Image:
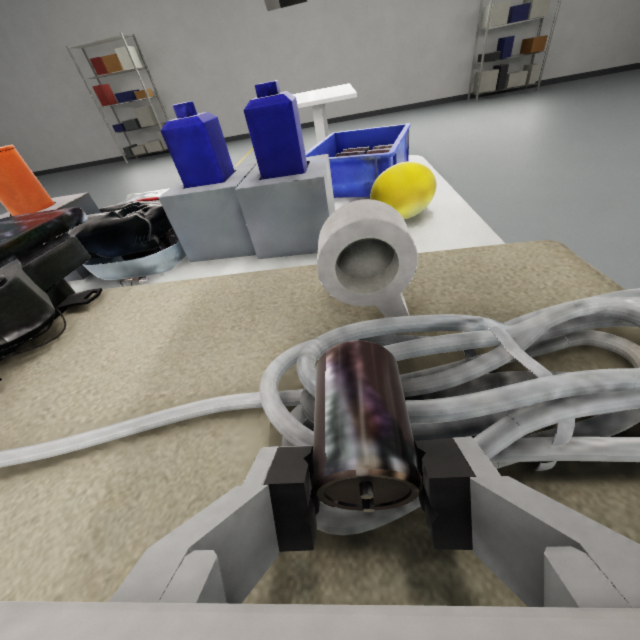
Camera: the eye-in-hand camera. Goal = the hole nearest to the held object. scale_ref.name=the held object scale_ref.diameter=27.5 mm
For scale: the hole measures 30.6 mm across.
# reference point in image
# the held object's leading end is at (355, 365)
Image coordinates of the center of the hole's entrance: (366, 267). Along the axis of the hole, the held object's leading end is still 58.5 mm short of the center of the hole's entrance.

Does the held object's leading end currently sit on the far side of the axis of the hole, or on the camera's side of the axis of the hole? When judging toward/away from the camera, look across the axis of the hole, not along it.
far side
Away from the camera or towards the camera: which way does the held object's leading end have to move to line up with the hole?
towards
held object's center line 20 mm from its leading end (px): (360, 417)
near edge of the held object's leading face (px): (351, 338)
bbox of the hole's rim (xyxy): [335, 238, 398, 293]
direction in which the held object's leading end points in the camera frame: [0.02, -0.67, 0.74]
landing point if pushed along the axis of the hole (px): (348, 274)
